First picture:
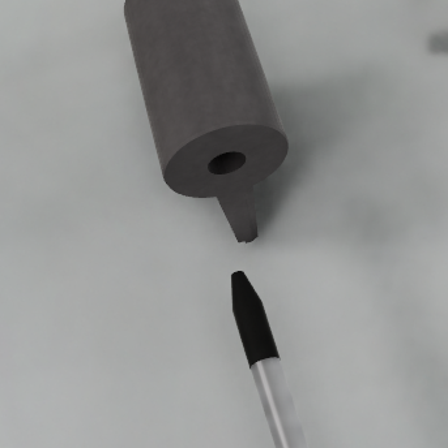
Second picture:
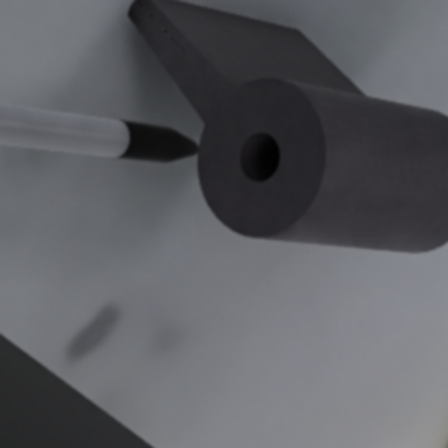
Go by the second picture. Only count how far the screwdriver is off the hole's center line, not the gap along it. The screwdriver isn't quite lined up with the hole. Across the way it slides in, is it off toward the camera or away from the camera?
toward
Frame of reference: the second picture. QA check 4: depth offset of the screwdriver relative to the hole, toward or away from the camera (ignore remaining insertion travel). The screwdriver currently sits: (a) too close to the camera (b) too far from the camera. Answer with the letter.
a
